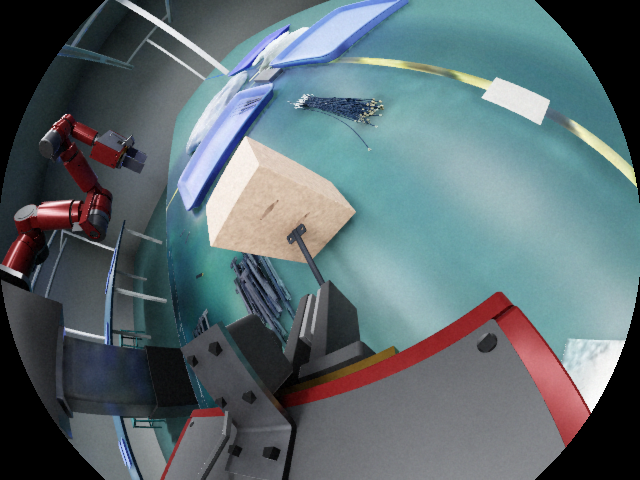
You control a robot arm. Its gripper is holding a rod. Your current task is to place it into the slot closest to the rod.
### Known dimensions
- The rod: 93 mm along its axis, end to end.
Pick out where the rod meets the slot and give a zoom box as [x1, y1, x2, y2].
[220, 180, 340, 300]
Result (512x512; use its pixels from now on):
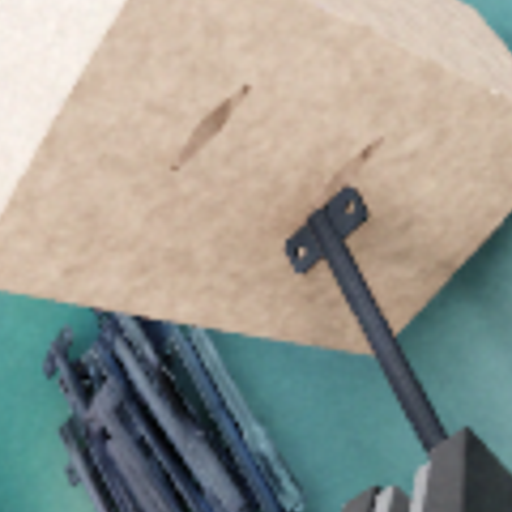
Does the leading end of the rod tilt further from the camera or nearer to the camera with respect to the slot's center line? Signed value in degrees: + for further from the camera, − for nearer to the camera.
-10
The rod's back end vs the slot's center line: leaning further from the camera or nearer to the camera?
further
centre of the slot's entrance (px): [345, 174]
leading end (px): [316, 214]
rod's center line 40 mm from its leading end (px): [416, 405]
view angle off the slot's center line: 49°
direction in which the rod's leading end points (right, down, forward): [-0.45, -0.79, 0.42]
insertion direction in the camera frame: [-0.43, -0.70, 0.57]
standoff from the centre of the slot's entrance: 3 mm
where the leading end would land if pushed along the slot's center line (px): [309, 202]
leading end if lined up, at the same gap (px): [352, 185]
